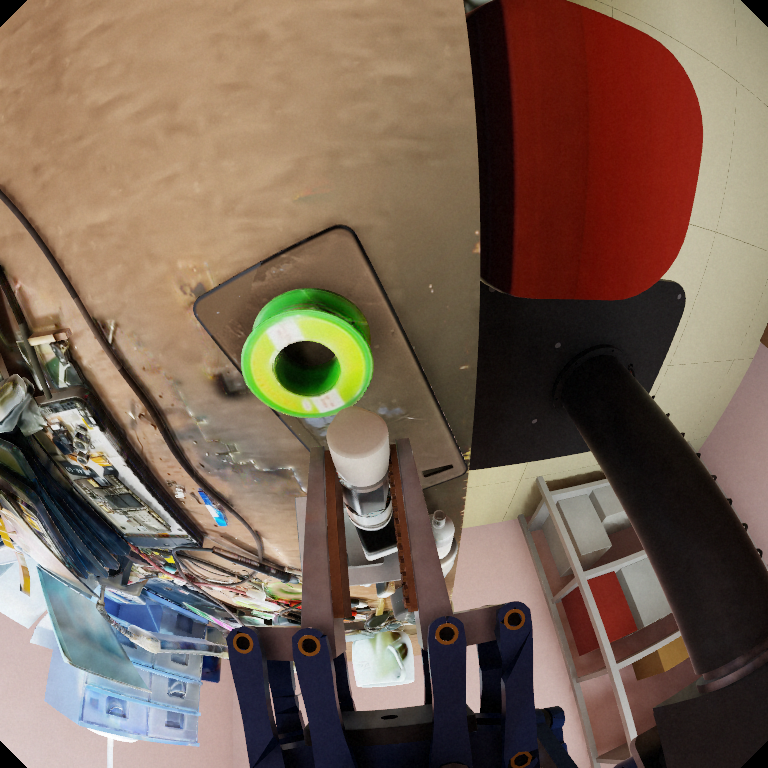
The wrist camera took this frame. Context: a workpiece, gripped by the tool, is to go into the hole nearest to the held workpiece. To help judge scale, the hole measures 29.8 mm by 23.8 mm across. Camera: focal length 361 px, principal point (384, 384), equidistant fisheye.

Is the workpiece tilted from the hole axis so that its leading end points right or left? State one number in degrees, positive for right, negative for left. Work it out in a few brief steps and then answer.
Leading end at (377, 531)
50 mm back along its center line: (369, 480)
If it were straight, that would be at (370, 523)
The difference has a component of 2.2 px left
At about 3.03 px/mm, that's 2.2 / 3.03 = 0.7 mm
Its rear end leans asin(0.7 / 50) = 1° that way, so its leading end points right
Answer: 1
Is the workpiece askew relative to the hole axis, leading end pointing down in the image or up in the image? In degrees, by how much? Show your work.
Leading end at (377, 531)
50 mm back along its center line: (369, 480)
If it were straight, that would be at (370, 523)
The difference has a component of 43.8 px up in the image
At about 2.95 px/mm, that's 43.8 / 2.95 = 14.8 mm
Its rear end leans asin(14.8 / 50) = 17° that way, so its leading end points down in the image
Answer: down, 17°
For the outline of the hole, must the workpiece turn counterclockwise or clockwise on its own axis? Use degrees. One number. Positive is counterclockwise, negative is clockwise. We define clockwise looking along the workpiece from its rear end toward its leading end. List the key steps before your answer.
Across its leading end, its midline runs from (358, 537) to (395, 525)
Matched to the hole, that would run from (358, 534) to (396, 529)
So it's rolled about 13° counterclockwise
Answer: -13
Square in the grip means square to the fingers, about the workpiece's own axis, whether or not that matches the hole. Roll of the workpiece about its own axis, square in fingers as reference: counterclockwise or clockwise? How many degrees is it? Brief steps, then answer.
Across its leading end, its midline runs from (358, 537) to (395, 525)
Square in the fingers, that would run from (358, 533) to (396, 529)
So it's rolled about 14° counterclockwise
Answer: counterclockwise, 14°
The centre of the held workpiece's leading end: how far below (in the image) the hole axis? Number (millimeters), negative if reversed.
-2.4
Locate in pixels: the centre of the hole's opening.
(358, 537)
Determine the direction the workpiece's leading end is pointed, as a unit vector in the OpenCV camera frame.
[0.04, 0.69, 0.72]
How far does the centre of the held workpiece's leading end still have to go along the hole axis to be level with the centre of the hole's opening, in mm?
Unclear from nearly end-on: probably 2 to 20 mm. A side view would settle it.
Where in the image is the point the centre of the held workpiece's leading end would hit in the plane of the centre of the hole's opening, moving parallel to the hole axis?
(378, 532)
